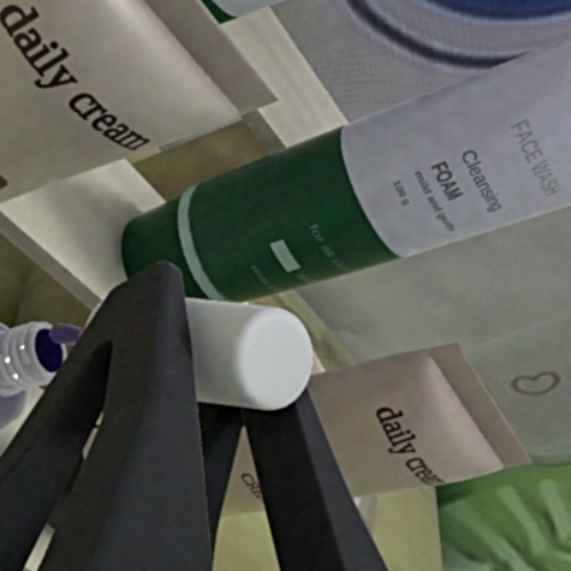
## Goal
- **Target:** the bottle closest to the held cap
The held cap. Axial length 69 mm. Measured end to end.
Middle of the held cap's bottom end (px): (55, 333)
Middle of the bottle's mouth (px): (49, 350)
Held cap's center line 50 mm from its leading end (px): (198, 349)
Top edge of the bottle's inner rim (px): (43, 328)
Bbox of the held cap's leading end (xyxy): [46, 323, 64, 342]
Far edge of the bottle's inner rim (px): (62, 346)
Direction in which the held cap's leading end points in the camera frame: [-0.50, 0.03, 0.87]
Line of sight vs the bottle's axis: 53°
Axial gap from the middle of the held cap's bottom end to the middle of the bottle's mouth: 3 mm
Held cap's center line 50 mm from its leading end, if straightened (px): (280, 265)
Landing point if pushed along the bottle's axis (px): (45, 336)
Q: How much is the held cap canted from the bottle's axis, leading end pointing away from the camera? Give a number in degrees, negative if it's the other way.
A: +29
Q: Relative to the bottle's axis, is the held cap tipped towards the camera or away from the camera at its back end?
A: Towards
